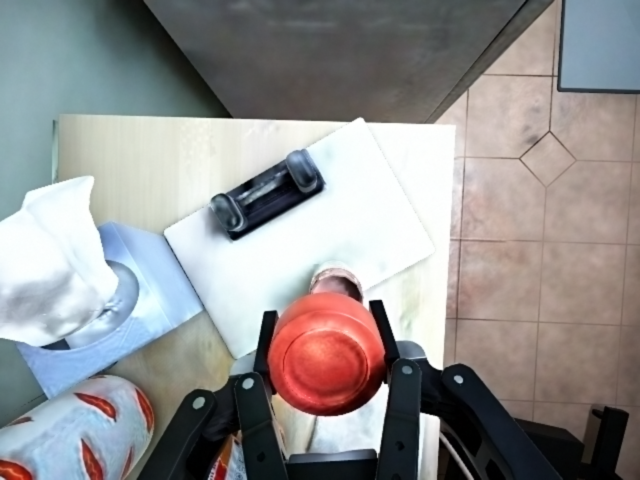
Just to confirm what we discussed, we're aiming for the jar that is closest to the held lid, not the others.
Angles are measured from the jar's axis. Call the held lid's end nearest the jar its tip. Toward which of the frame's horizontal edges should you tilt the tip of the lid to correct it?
Toward the bottom edge
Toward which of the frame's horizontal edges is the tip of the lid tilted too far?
Toward the top edge
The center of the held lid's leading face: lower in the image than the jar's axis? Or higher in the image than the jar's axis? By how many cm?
higher, 0.52 cm
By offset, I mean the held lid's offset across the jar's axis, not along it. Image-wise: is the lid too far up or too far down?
Too far up
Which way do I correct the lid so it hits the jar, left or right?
right
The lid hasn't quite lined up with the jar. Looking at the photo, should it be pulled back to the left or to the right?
It should be pulled back to the right.
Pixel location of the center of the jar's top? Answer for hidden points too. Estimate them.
[336, 301]
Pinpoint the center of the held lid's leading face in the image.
[326, 342]
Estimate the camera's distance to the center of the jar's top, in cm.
26.2 cm
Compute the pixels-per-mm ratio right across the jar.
1.1
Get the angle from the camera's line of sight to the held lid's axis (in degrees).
31 degrees
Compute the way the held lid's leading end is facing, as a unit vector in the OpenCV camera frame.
[0.02, -0.19, 0.98]
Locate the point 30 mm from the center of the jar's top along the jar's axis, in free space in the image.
[338, 310]
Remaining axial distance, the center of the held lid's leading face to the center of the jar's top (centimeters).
Hard to tell from nearly end-on: about 9.70 to 12.40 cm. A side view would settle it.
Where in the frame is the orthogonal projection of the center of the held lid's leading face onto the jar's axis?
[344, 352]
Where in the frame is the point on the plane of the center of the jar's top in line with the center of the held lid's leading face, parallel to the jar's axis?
[326, 295]
